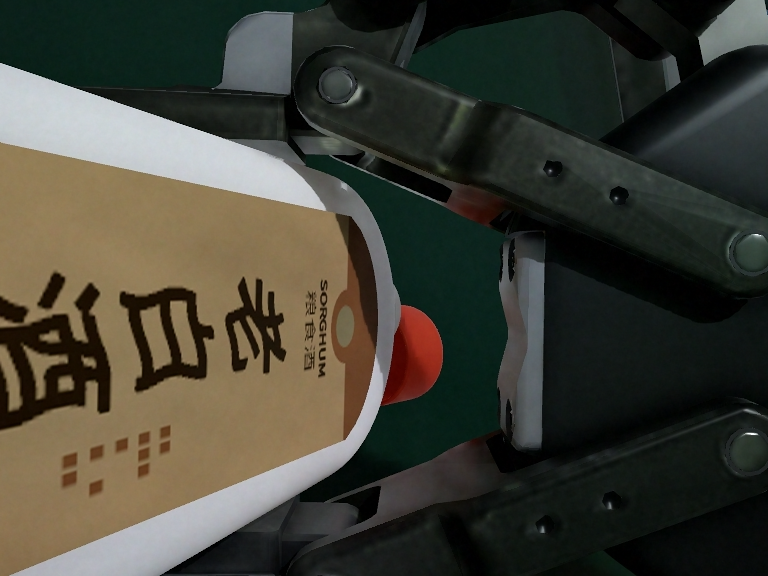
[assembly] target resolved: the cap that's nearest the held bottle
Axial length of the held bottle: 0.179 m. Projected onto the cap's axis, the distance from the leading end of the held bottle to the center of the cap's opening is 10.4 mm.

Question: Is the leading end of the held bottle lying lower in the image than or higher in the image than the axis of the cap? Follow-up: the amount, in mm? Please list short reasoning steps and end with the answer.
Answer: Leading end at [360, 309], cap at [368, 356]
Gap along the axis ≈ 10.4 mm
Pushed straight in, it lands at [384, 308]
Its miss has a component of 46.2 px toward the top of the picture
Scale that way ≈ 3.53 px/mm
Offset = 46.2 / 3.53 = 13.1 mm
Answer: 13.1 mm higher

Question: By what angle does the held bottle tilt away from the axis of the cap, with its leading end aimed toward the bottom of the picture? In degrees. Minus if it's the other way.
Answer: -2

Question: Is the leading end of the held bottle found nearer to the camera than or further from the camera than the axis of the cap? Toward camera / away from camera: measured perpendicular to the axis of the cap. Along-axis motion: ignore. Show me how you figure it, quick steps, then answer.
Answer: Leading end at [360, 309], cap at [368, 356]
Gap along the axis ≈ 10.4 mm
Pushed straight in, it lands at [384, 308]
Its miss has a component of 19.3 px nearer to the camera
Scale that way ≈ 2.73 px/mm
Offset = 19.3 / 2.73 = 7.1 mm
Answer: Nearer

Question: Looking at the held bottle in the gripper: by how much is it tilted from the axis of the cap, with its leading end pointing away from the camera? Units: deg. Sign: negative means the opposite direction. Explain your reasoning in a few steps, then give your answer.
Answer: If it were straight, the held bottle would be seen about 40° from end-on
It's seen about 22° from end-on
Its rear end leans 40 - 22 = 18° nearer to the camera, so its leading end points further from the camera
Answer: 18

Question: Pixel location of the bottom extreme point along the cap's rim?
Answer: [372, 403]

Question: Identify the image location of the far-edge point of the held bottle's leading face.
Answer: [320, 313]

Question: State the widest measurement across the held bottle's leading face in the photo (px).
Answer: 88

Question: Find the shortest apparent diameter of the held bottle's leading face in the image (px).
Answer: 81

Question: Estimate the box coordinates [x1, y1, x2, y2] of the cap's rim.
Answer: [334, 309, 405, 403]

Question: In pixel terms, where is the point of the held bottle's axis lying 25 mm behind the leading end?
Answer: [321, 312]

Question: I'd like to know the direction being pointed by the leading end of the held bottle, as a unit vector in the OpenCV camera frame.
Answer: [0.34, 0.00, 0.94]

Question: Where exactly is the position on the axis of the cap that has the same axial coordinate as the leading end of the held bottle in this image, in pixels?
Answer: [344, 358]

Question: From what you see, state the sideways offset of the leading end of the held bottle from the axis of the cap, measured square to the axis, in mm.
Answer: 14.9
